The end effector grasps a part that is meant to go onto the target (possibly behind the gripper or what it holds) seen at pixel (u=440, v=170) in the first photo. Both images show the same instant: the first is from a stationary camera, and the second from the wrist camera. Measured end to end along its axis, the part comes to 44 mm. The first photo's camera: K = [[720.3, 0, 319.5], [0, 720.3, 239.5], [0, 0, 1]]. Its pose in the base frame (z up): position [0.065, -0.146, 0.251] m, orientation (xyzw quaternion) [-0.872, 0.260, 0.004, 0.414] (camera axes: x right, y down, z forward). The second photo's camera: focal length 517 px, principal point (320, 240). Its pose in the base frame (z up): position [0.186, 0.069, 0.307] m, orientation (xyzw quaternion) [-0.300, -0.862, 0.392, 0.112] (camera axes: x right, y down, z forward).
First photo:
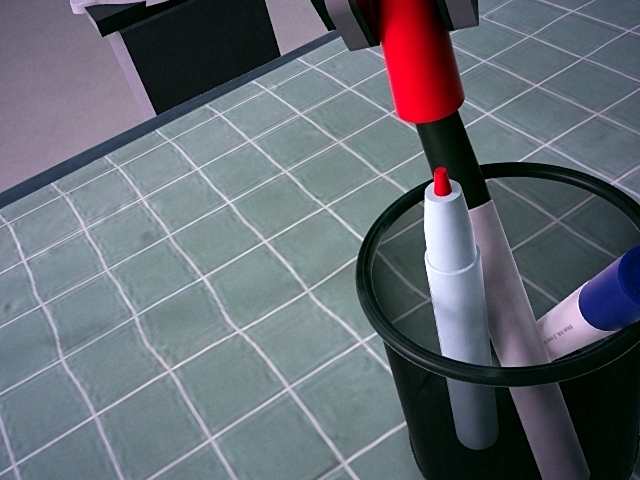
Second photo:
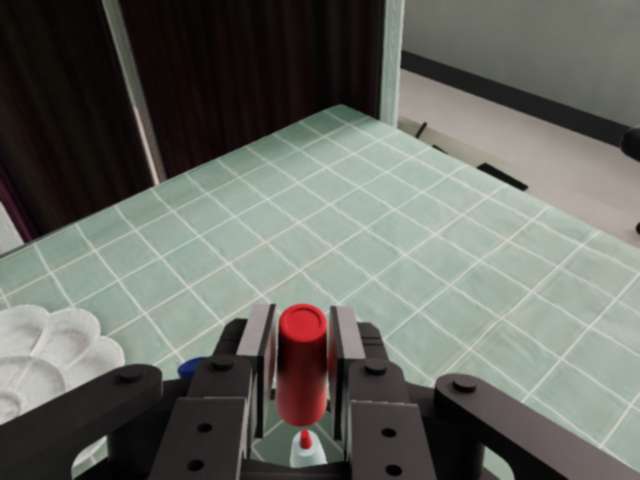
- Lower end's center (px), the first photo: (430, 103)
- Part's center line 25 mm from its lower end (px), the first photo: (408, 9)
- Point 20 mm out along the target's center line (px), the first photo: (431, 107)
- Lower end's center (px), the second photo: (300, 402)
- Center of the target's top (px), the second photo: (304, 433)
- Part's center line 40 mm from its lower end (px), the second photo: (302, 330)
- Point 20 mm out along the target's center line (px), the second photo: (301, 404)
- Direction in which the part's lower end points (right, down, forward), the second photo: [-0.04, 0.72, 0.69]
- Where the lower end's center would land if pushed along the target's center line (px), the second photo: (304, 433)
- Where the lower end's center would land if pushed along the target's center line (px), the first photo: (439, 170)
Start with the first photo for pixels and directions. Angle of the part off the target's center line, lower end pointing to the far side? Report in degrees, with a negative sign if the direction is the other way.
-2.7
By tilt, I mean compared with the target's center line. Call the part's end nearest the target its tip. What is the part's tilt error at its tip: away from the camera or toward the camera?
The tip is off by 2.7° toward the camera.
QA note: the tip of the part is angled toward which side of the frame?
Right
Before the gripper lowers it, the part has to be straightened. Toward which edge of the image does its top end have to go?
Right
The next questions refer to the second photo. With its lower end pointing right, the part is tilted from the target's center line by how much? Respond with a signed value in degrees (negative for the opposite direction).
-4.3
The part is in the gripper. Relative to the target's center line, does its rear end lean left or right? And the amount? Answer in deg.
Right, 4.3°
